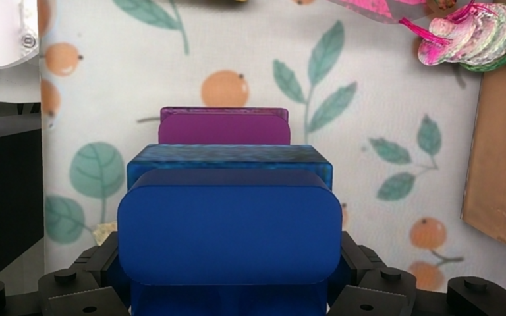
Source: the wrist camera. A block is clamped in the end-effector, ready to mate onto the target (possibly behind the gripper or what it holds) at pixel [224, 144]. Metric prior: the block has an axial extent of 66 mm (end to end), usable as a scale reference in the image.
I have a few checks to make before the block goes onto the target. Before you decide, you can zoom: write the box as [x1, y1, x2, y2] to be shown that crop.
[120, 36, 400, 316]
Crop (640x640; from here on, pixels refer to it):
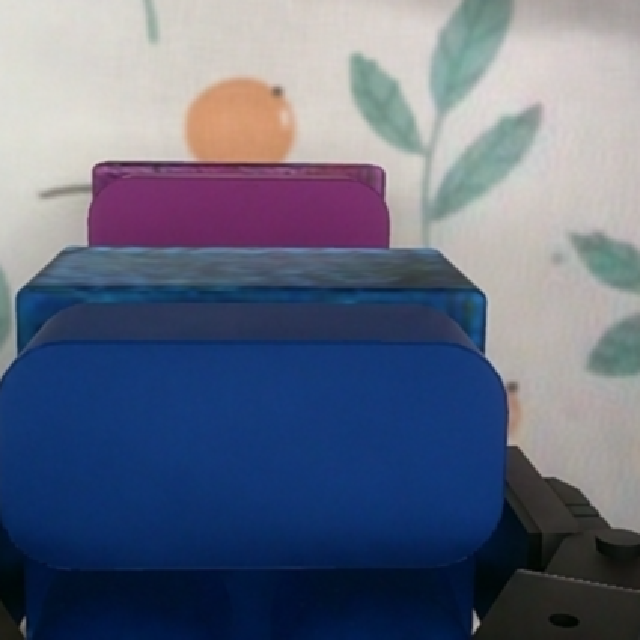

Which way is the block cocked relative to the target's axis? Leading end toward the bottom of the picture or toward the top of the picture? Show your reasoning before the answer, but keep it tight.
Leading end at x=251, y=431
50 mm back along its center line: x=252, y=558
If it were straight, that would be at x=257, y=541
The difference has a component of 17.3 px toward the bottom of the picture
At about 7.78 px/mm, that's 17.3 / 7.78 = 2.2 mm
Its back end leans asin(2.2 / 50) = 3° that way, so its leading end points toward the top of the picture
Answer: Up

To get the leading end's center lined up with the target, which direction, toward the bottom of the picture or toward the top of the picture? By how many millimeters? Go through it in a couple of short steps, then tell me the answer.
Leading end at x=251, y=431, target at x=239, y=248
Gap along the axis ≈ 34.1 mm
Pushed straight on, it lands at x=249, y=385
Its miss has a component of 137.0 px toward the bottom of the picture
Scale that way ≈ 5.03 px/mm
Offset = 137.0 / 5.03 = 27.2 mm
Answer: Up, 27.2 mm
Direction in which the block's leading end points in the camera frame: [-0.05, -0.18, 0.98]
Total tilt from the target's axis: 3°
